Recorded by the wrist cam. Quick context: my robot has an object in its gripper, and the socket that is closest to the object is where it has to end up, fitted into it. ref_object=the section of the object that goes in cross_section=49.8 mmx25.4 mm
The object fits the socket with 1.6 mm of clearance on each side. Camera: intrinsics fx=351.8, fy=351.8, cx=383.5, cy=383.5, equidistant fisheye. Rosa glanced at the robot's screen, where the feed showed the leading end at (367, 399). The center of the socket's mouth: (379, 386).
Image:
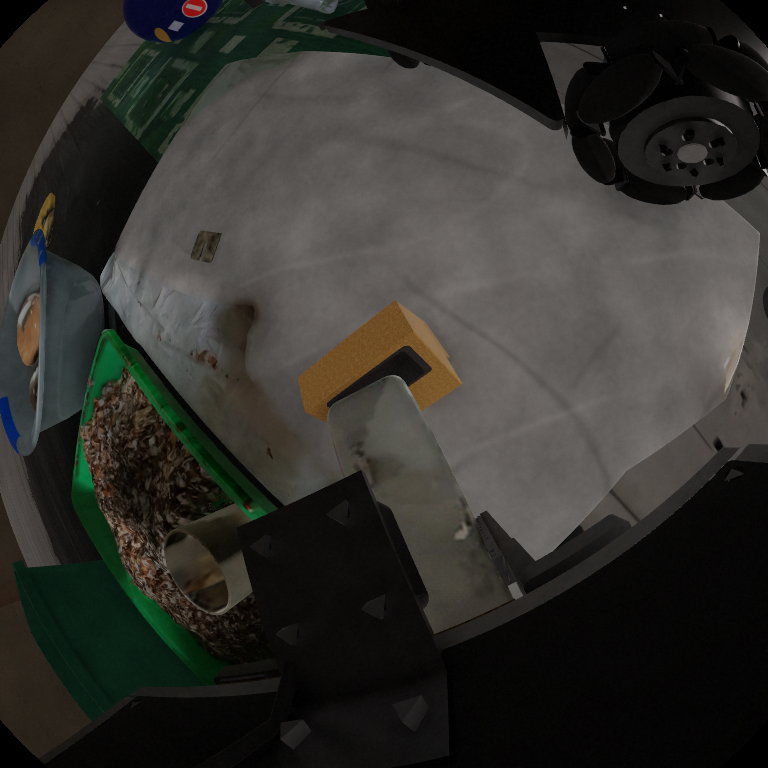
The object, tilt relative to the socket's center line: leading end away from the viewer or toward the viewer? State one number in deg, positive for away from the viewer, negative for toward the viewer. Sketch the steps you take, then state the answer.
Leading end at (367, 399)
50 mm back along its center line: (396, 470)
If it were straight, that would be at (394, 471)
The difference has a component of 0.3 px toward the viewer
At about 0.77 px/mm, that's 0.3 / 0.77 = 0.4 mm
Its back end leans asin(0.4 / 50) = 0° that way
Answer: 0
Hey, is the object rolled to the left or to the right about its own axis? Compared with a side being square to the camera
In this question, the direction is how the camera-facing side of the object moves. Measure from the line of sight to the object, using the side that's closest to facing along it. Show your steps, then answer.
Across its leading end, its midline runs from (338, 414) to (397, 383)
Square to the camera, that would run from (336, 411) to (398, 386)
So it's rolled about 9° to the left
Answer: Left
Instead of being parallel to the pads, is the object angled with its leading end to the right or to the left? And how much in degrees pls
1 degree right
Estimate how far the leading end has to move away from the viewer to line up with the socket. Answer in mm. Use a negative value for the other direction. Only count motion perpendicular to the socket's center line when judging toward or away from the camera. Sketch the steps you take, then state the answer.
Leading end at (367, 399), socket at (379, 386)
Gap along the axis ≈ 3.8 mm
Pushed straight in, it lands at (365, 394)
Its miss has a component of 1.8 px away from the viewer
Scale that way ≈ 1.01 px/mm
Offset = 1.8 / 1.01 = 1.8 mm
Answer: -1.8
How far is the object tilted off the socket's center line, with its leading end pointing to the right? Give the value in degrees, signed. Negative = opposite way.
-1
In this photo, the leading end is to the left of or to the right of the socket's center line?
Left
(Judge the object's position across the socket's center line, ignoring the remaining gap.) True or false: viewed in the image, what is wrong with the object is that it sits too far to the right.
False
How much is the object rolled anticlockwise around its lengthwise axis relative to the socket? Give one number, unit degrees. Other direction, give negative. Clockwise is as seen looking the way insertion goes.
-14
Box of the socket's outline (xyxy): [331, 349, 426, 418]
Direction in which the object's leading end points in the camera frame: [-0.33, -0.72, 0.62]
